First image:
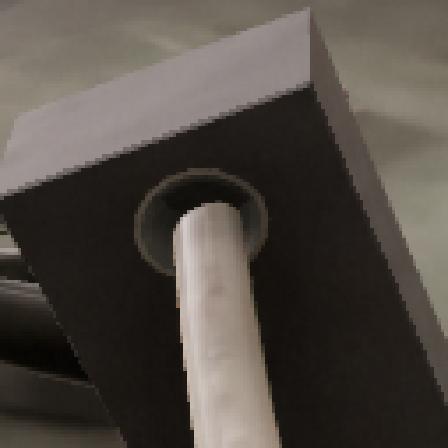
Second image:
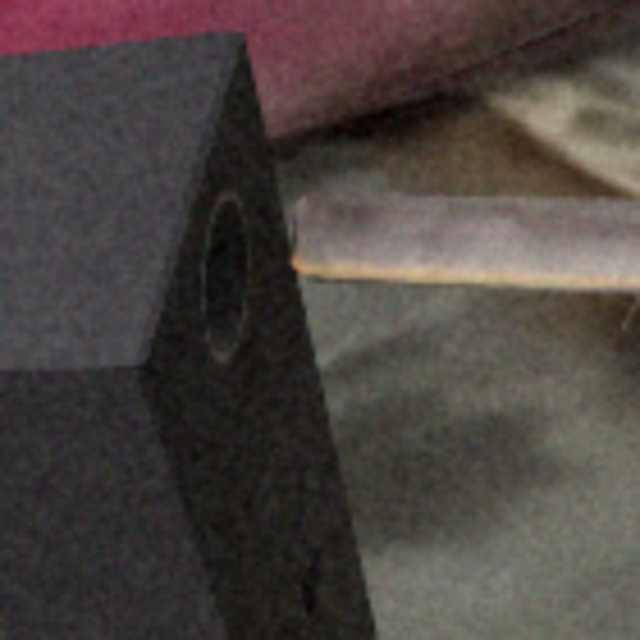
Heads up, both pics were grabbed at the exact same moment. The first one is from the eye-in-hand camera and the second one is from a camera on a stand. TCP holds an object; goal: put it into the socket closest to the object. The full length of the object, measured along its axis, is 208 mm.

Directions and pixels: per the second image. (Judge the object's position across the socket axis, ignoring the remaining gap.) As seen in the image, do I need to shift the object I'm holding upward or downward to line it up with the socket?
downward
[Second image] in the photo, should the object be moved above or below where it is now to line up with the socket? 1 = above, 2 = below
2
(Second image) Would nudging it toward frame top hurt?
Yes
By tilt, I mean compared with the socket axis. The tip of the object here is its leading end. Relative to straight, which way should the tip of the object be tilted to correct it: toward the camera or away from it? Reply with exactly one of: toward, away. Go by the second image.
away
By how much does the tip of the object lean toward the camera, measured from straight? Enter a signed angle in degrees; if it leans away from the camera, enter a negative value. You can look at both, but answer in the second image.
10°
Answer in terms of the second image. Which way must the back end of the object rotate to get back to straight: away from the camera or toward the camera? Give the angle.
Toward the camera, 10°
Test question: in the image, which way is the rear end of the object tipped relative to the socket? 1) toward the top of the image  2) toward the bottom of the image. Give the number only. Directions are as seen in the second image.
2
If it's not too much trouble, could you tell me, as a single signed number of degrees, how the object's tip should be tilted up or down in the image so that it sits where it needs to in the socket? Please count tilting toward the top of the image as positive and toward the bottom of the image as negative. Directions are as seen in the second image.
-5°
